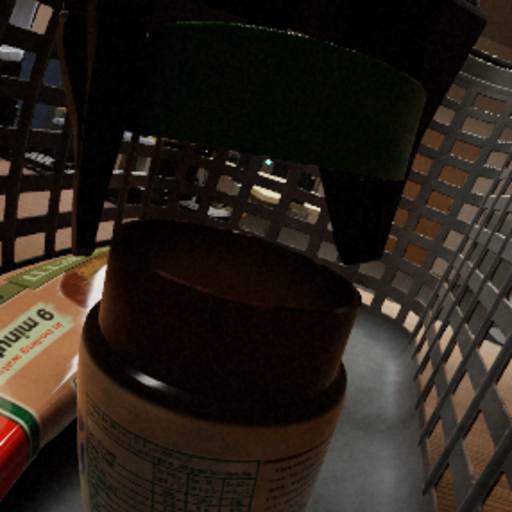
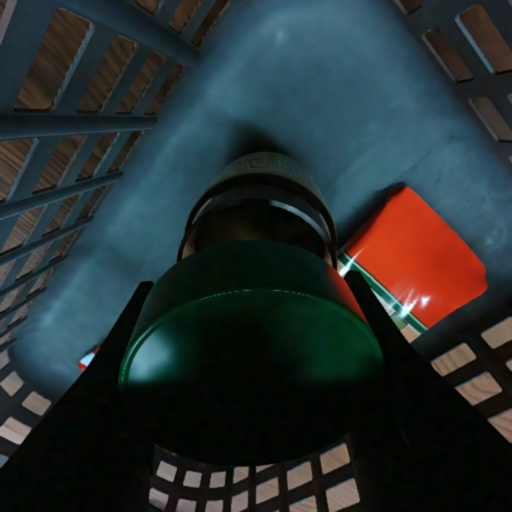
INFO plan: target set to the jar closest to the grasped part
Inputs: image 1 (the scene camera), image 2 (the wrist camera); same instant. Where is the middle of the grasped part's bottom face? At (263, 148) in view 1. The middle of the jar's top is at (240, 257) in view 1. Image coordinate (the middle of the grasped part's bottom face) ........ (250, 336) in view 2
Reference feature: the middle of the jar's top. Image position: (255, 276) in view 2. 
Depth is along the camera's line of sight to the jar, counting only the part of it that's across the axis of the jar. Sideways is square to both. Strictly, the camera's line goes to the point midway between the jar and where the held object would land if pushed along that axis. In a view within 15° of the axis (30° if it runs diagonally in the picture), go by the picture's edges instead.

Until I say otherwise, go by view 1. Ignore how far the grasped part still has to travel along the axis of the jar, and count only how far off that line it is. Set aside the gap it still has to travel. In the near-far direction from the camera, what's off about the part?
It's too far from the camera.
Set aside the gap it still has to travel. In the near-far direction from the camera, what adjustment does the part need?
Move it nearer the camera.
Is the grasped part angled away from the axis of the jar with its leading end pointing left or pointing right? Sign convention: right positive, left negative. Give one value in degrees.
7
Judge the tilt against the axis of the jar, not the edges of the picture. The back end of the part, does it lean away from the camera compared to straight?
No
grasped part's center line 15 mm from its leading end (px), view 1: (281, 84)
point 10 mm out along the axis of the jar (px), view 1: (253, 214)
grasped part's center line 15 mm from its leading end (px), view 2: (253, 376)
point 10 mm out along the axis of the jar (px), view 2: (253, 291)
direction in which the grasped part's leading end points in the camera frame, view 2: [-0.06, -0.47, 0.88]
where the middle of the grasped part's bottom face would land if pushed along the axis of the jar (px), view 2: (256, 291)
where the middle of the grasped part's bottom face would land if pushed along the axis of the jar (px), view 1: (229, 248)
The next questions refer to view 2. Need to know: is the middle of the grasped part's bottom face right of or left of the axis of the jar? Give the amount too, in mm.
1 mm right
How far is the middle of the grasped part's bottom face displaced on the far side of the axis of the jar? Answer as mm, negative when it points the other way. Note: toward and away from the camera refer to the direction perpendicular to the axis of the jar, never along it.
6
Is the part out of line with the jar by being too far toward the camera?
No
